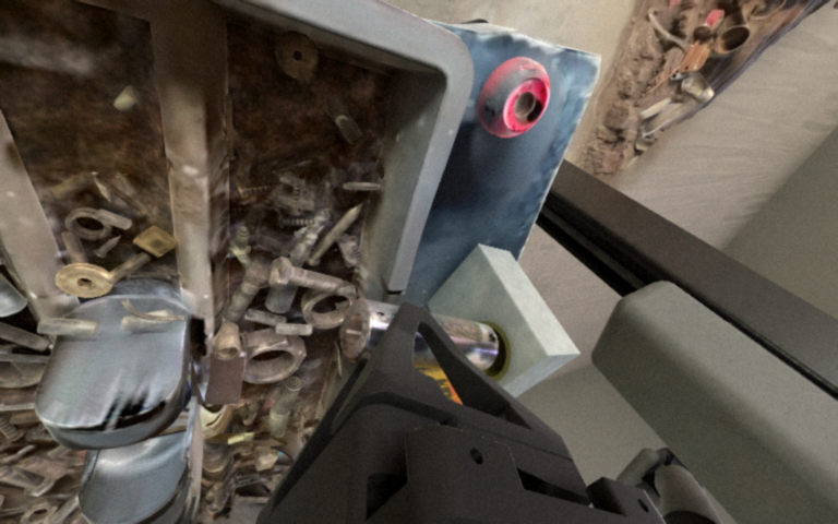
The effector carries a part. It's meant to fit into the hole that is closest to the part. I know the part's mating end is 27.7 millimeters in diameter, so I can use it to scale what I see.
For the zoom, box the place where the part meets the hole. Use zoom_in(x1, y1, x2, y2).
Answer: zoom_in(260, 210, 570, 520)
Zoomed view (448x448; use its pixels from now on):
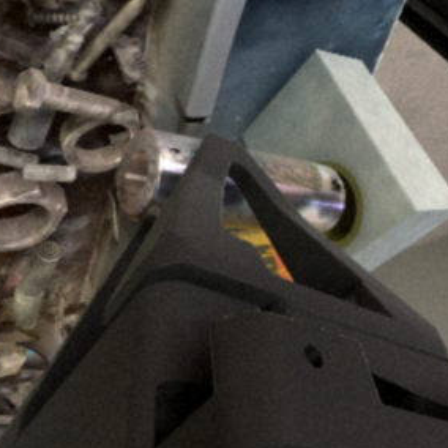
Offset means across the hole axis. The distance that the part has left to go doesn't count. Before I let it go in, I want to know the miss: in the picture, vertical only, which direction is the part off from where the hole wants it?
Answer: Up
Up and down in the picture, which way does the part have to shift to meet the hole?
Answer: Down
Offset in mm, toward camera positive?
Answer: 5 mm
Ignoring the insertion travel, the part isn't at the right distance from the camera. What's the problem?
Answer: It's too close to the camera.
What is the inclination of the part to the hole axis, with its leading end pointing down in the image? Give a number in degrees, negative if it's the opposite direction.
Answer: 6
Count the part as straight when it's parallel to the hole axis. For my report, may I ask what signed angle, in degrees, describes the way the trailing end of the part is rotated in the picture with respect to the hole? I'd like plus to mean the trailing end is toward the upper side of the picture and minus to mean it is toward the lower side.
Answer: +6°
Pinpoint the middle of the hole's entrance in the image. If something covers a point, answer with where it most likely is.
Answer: [327, 205]
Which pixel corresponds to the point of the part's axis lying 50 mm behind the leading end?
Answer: [220, 186]
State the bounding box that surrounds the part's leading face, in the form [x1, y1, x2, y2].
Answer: [294, 164, 347, 234]
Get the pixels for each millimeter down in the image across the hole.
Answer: 2.5
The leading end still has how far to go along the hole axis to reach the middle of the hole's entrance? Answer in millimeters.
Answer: 10 mm
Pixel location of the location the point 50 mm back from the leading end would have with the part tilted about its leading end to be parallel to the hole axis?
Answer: [218, 201]
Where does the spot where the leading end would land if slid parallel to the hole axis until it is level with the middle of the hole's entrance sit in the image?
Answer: [335, 198]
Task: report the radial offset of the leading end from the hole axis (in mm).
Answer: 6 mm
